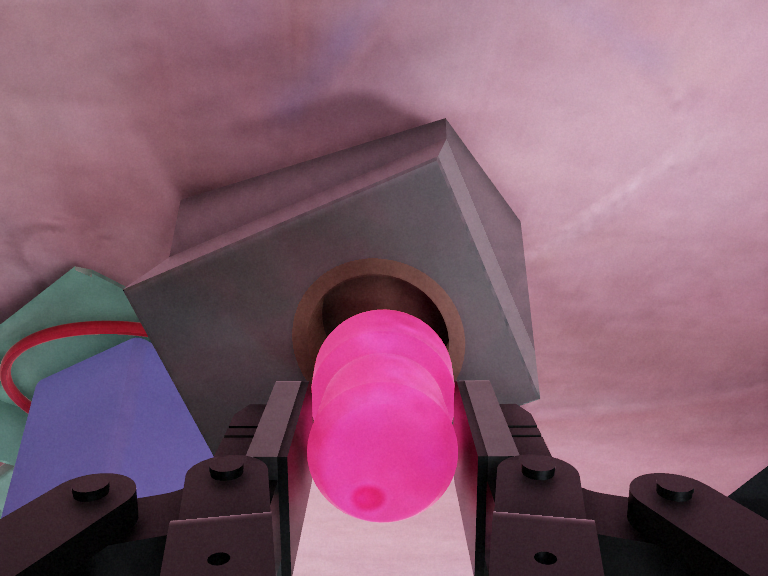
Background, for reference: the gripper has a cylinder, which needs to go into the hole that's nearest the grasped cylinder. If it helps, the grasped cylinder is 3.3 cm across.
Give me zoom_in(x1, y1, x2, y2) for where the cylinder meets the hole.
zoom_in(200, 110, 600, 510)
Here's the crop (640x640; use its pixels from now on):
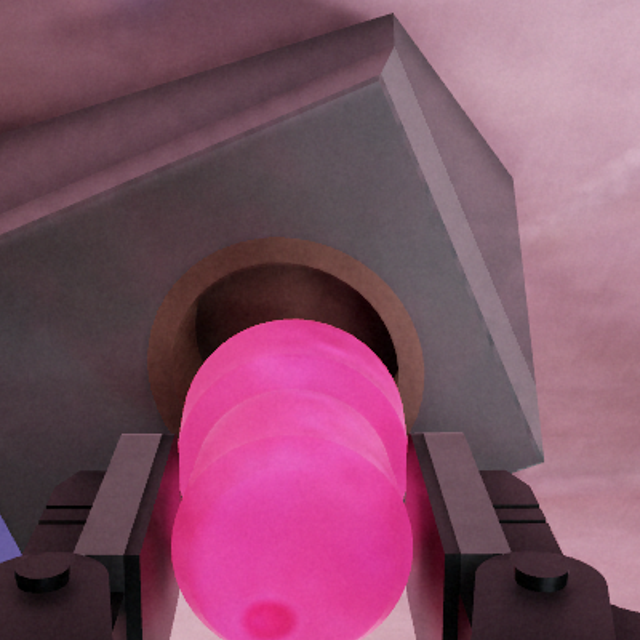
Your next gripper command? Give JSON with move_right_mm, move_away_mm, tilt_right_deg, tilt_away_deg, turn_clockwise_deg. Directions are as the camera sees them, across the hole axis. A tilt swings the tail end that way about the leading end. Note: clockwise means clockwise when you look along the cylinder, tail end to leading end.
{"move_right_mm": -3.9, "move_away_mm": -3.4, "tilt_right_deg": -6, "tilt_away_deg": 7, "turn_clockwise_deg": 0}
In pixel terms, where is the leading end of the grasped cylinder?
[293, 420]
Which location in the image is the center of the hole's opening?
[283, 371]
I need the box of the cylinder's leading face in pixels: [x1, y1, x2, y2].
[185, 316, 401, 520]
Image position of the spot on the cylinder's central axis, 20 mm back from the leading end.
[292, 471]
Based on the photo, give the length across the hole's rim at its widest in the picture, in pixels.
229 px
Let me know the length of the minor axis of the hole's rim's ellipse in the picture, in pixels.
209 px
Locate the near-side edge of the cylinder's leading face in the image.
[328, 322]
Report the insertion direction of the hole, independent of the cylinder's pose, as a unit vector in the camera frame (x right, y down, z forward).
[0.14, -0.31, 0.94]
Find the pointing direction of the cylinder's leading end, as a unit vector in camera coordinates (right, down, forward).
[0.00, -0.24, 0.97]
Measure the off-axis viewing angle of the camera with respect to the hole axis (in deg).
24°
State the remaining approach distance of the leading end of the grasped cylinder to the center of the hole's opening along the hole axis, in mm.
8.2 mm
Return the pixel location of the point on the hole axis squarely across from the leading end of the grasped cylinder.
[275, 392]
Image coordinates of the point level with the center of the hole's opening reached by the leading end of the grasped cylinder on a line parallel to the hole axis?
[300, 399]
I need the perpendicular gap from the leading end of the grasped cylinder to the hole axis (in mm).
5.2 mm
